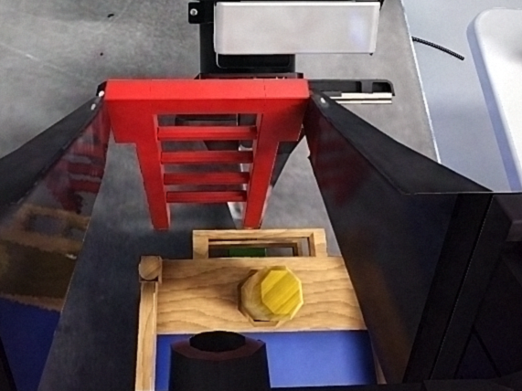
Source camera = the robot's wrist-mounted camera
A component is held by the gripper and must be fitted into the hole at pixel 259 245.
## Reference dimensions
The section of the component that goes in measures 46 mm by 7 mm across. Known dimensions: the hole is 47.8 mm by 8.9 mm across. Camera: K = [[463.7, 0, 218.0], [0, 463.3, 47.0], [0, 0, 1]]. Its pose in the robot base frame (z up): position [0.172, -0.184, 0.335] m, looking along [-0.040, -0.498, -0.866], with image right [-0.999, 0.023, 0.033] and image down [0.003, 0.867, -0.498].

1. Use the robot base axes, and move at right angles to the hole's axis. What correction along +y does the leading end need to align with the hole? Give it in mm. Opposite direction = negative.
8.0
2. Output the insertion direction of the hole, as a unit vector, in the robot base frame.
[0.00, 0.00, -1.00]
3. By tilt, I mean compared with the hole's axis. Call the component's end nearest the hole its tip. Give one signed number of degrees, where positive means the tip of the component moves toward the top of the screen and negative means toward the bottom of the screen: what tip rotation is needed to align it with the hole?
12
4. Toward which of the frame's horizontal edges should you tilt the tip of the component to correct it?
Toward the top edge
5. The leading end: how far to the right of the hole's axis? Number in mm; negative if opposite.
-24.8
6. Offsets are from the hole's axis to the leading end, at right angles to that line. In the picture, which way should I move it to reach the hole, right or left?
right
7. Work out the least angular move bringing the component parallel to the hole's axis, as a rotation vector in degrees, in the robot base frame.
[-12, 0, 0]
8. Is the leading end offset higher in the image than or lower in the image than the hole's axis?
higher
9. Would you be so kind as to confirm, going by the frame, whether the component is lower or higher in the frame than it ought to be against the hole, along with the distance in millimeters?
Higher, 7.4 mm
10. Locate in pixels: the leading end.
(206, 224)
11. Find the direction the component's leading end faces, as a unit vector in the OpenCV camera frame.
[-0.02, 0.67, 0.74]
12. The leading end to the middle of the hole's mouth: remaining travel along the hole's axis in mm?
Hard to tell from nearly end-on: about 3 to 27 mm. A side view would settle it.
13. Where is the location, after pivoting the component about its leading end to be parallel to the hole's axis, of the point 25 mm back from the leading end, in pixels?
(206, 213)
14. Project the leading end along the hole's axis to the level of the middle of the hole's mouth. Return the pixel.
(206, 228)
